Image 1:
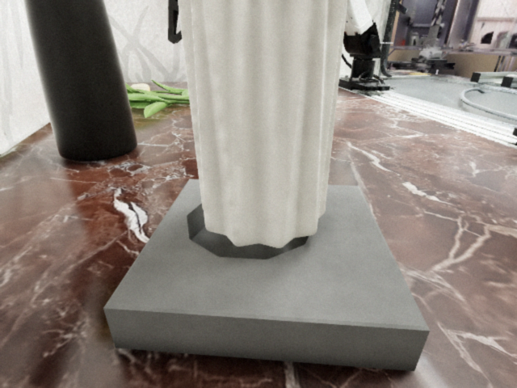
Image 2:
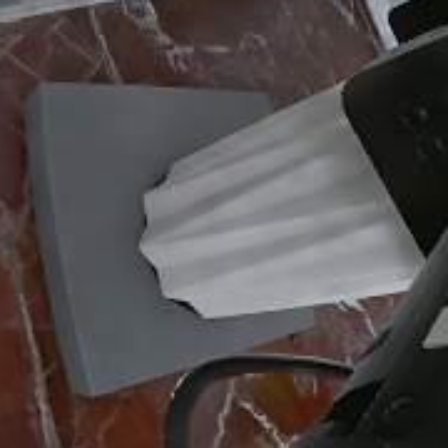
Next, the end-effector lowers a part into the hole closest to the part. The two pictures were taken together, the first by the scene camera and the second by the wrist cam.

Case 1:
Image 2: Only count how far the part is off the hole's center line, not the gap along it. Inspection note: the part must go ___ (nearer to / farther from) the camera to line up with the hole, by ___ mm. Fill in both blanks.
Farther from, 8.6 mm
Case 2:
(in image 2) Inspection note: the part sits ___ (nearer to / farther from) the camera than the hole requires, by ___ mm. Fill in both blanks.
Nearer to, 8.6 mm
